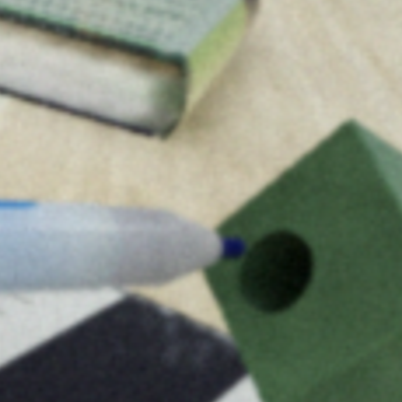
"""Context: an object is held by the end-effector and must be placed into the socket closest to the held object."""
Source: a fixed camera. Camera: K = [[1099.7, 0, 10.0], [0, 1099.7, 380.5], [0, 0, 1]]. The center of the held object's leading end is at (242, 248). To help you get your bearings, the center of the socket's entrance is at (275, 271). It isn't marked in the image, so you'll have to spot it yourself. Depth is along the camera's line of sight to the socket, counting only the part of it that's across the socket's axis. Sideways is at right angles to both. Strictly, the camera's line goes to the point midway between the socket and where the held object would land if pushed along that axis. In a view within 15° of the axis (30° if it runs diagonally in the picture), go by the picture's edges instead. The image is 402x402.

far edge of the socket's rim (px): (244, 257)
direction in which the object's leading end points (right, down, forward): [0.84, -0.06, 0.54]
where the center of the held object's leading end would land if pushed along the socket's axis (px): (292, 271)
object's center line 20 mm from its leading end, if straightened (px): (136, 198)
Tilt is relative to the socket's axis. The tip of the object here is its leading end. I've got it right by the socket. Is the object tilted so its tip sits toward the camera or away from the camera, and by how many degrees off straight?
Tip toward the camera, 5°
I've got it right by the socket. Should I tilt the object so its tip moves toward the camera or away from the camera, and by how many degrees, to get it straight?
Tip away from the camera, 5°
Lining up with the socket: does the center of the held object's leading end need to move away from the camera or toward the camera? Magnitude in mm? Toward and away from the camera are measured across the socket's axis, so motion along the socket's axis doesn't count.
2.4 mm away
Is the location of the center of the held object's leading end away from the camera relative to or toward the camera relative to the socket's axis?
toward
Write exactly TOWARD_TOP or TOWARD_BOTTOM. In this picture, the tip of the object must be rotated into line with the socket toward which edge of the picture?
TOWARD_BOTTOM
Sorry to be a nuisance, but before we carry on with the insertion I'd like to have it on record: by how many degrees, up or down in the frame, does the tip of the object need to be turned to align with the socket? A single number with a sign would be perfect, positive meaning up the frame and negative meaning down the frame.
-17°
